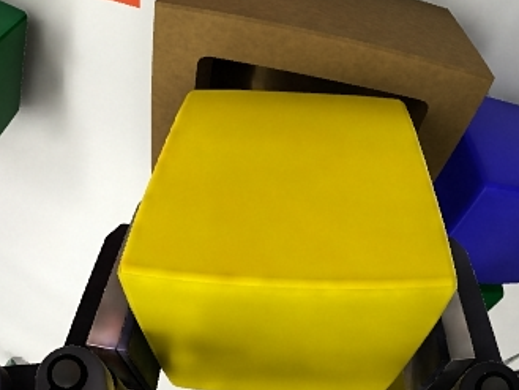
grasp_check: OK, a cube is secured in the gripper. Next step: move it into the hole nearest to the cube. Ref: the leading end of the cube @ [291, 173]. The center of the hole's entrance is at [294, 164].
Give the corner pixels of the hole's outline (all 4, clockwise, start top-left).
[198, 53], [433, 103], [358, 238], [184, 209]

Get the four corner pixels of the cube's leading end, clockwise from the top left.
[186, 85], [407, 95], [369, 237], [203, 230]

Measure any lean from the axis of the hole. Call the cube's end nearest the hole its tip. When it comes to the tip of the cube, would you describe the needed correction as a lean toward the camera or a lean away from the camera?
Toward

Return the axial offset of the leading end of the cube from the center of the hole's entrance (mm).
2.7 mm

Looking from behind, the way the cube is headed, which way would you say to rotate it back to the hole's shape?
Clockwise.

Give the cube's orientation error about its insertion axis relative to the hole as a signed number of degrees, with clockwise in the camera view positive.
-10°

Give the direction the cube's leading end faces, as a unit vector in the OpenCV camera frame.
[0.04, -0.60, 0.80]

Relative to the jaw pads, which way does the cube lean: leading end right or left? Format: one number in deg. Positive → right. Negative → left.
0

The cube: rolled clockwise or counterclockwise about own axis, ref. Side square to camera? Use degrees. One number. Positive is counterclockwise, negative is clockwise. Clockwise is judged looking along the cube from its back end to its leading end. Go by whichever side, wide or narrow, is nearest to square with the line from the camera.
-3

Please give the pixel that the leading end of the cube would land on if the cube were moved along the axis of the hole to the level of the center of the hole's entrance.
[292, 165]

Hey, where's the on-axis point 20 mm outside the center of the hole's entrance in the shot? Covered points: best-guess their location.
[291, 225]

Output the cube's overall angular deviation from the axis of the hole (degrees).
4 degrees
